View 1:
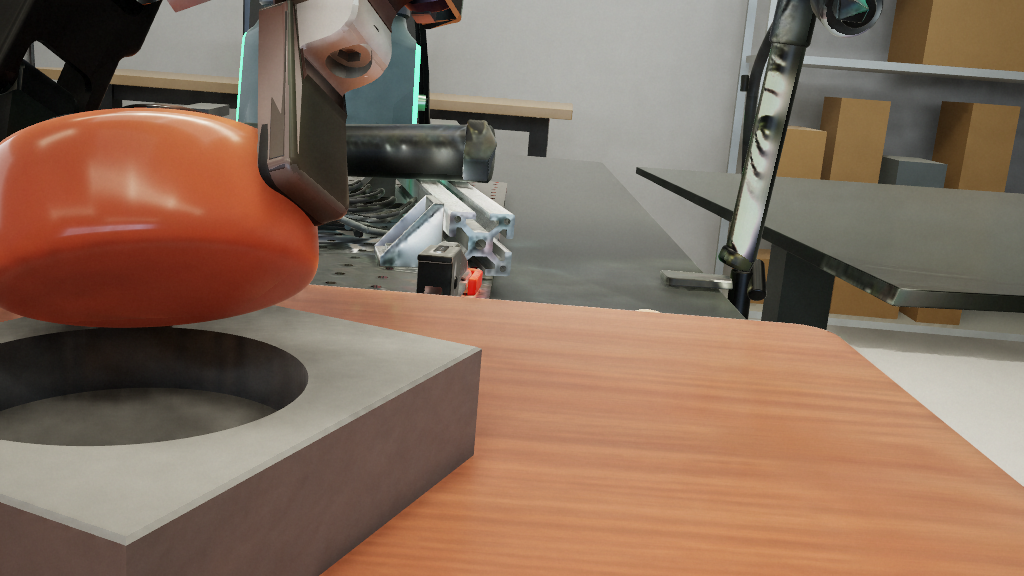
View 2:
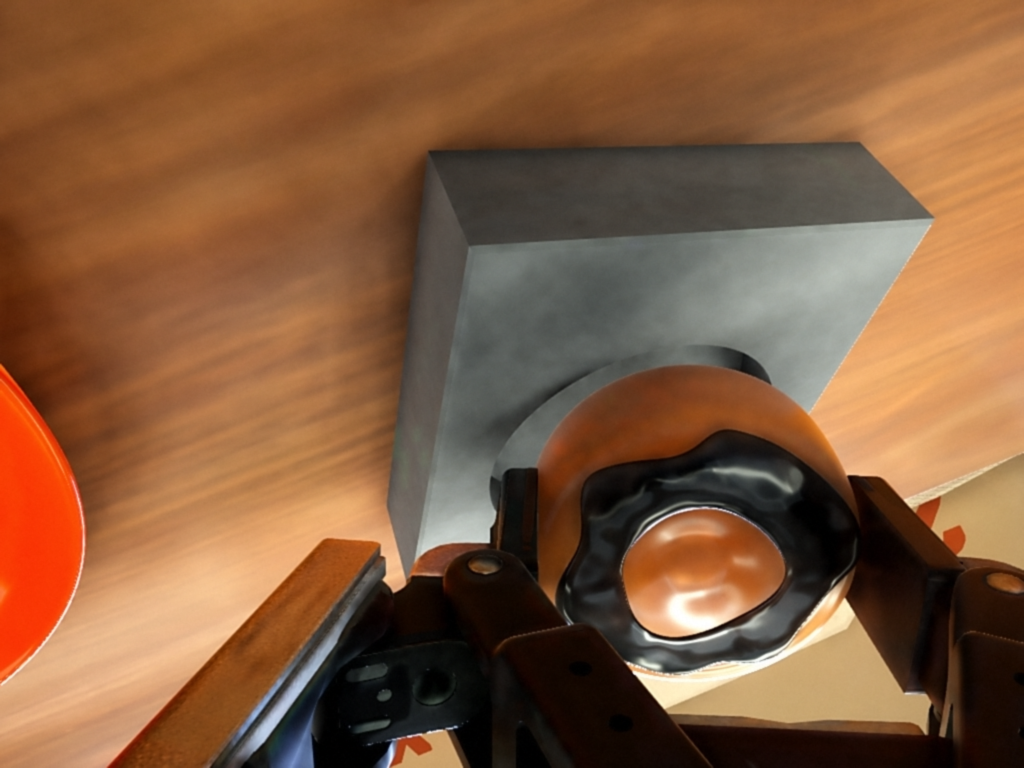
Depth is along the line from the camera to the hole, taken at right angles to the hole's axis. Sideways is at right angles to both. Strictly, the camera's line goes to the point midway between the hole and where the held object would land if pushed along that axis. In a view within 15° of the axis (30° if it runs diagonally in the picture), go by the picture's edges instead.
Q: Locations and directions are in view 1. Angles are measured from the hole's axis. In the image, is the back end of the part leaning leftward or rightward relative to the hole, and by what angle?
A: Leftward, 2°
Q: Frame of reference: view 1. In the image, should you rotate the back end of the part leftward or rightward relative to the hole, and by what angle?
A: Rightward, 2°
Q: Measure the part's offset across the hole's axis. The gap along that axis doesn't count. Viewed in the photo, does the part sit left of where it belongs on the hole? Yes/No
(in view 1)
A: No
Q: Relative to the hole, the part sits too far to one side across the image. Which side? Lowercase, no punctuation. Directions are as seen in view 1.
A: right
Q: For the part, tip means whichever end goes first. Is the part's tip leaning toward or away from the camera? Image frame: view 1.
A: It's leaning toward the camera.
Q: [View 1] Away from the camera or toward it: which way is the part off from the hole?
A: away
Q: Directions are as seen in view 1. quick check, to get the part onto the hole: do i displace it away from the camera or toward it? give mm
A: toward the camera, 3.2 mm
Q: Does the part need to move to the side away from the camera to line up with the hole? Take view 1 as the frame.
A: No
